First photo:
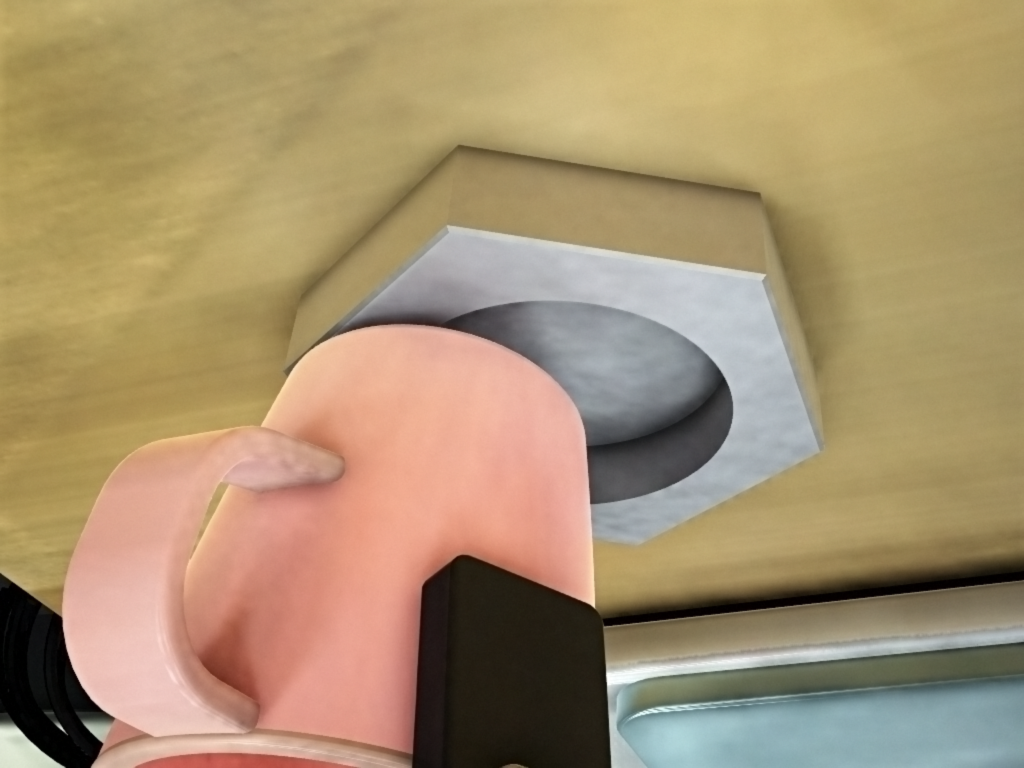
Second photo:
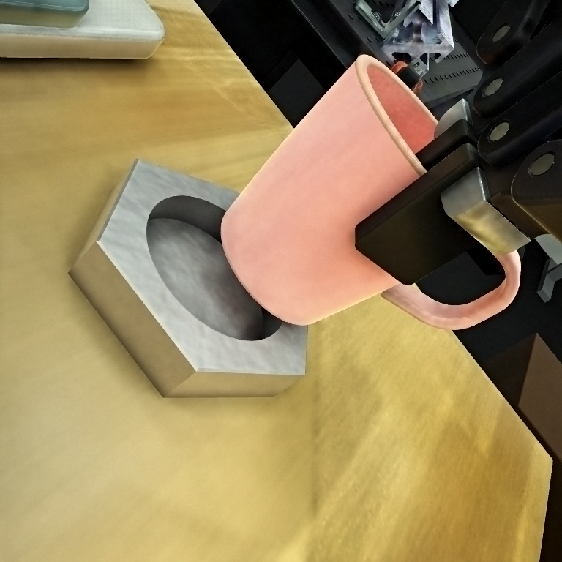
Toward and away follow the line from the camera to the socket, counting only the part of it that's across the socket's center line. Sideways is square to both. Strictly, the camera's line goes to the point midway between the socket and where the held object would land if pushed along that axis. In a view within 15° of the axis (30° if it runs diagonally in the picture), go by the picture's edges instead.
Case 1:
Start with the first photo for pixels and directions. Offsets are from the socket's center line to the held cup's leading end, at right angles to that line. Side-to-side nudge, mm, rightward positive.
19.2 mm

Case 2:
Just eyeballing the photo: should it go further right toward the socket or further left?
It should go further right.

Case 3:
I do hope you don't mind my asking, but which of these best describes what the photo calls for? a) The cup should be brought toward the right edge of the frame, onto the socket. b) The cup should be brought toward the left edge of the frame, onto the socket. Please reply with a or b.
a

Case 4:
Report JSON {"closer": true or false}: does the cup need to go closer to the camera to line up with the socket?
{"closer": false}

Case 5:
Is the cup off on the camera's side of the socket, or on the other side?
the camera's side

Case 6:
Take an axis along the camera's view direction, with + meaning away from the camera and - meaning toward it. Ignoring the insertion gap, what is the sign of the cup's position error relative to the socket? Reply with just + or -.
-

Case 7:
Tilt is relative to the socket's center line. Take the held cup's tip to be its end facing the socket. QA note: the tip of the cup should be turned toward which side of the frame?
Left

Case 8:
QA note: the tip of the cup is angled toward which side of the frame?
Right
